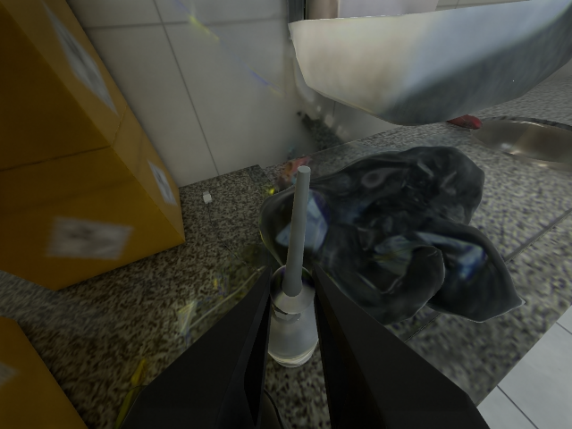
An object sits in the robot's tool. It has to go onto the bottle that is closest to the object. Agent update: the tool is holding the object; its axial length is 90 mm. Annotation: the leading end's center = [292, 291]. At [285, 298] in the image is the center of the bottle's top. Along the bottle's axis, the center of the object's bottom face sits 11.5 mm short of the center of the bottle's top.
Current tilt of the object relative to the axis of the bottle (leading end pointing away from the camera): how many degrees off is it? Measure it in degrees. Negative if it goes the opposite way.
14

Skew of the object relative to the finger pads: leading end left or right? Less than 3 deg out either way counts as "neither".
neither
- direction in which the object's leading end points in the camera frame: [0.04, 0.49, 0.87]
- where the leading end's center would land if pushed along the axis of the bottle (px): [292, 297]
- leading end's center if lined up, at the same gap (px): [284, 292]
